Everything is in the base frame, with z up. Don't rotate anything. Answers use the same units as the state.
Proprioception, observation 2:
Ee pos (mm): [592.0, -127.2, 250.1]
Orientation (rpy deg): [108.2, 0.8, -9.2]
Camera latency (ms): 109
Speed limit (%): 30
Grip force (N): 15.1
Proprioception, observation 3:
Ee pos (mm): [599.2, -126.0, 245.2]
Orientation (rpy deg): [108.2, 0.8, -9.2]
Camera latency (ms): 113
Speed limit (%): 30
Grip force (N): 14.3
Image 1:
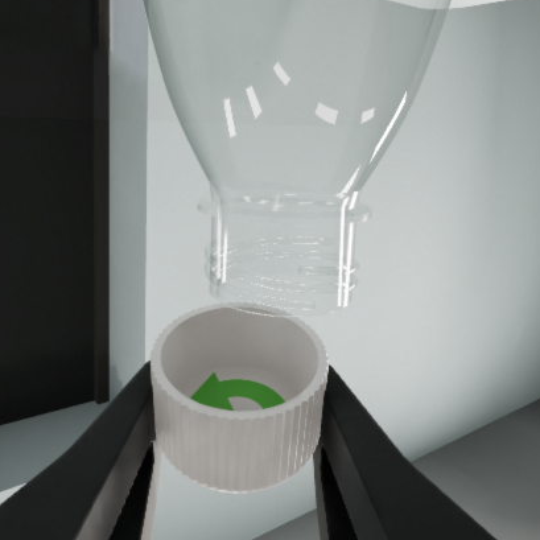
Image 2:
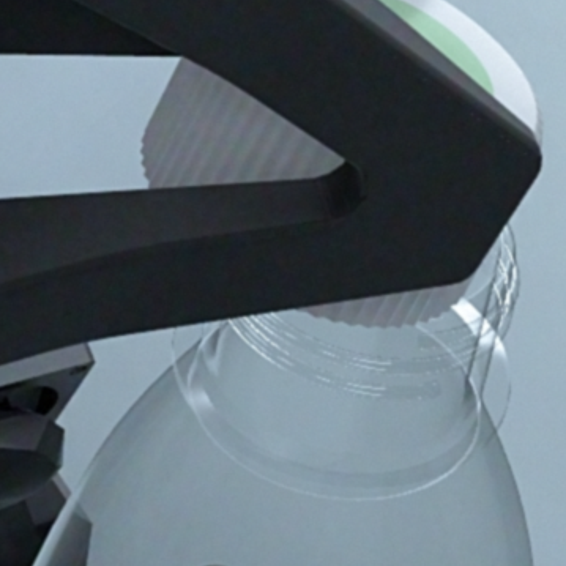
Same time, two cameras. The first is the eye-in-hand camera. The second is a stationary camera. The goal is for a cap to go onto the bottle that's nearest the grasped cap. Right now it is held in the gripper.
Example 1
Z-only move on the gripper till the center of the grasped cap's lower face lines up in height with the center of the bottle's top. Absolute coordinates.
[599.2, -126.0, 236.8]
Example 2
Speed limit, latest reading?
30%
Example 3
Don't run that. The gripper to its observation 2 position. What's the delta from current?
[-7.2, -1.2, 4.9]
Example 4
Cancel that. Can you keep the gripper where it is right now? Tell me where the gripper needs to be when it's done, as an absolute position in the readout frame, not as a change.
[599.2, -126.0, 245.2]
